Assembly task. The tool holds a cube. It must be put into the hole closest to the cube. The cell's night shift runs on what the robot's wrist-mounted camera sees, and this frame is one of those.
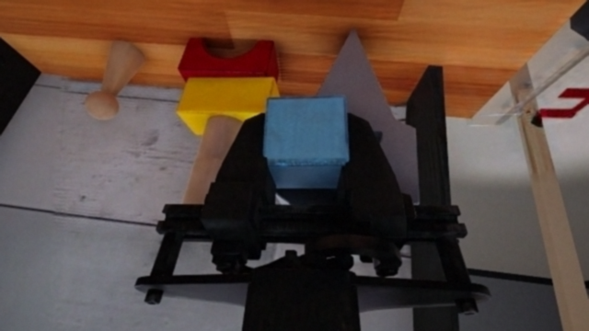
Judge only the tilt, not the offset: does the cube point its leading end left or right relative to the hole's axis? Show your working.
Leading end at (307, 159)
20 mm back along its center line: (306, 139)
If it were straight, that would be at (301, 136)
The difference has a component of 4.2 px right
At about 2.54 px/mm, that's 4.2 / 2.54 = 1.7 mm
Its tail end leans asin(1.7 / 20) = 5° that way, so its leading end points left
So: left

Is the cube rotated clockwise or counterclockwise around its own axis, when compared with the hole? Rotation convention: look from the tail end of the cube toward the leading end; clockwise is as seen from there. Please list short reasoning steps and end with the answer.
Across its leading end, its midline runs from (275, 159) to (341, 158)
Matched to the hole, that would run from (275, 156) to (341, 162)
So it's rolled about 6° counterclockwise
So: counterclockwise

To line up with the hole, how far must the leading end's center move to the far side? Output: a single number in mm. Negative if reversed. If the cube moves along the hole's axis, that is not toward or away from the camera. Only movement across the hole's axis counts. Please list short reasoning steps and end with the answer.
Leading end at (307, 159), hole at (345, 159)
Gap along the axis ≈ 8.0 mm
Pushed straight in, it lands at (309, 166)
Its miss has a component of 2.1 px to the near side
Scale that way ≈ 1.87 px/mm
Offset = 2.1 / 1.87 = 1.1 mm
So: 1.1

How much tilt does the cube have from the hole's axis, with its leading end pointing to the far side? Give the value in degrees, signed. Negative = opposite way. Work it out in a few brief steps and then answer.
If it were straight, the cube would be seen about 28° from end-on
It's seen about 23° from end-on
Its tail end leans 28 - 23 = 5° to the near side, so its leading end points to the far side
So: 5

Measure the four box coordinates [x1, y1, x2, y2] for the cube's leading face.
[273, 131, 342, 189]

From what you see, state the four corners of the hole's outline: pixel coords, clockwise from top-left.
(313, 129), (382, 131), (382, 194), (305, 189)
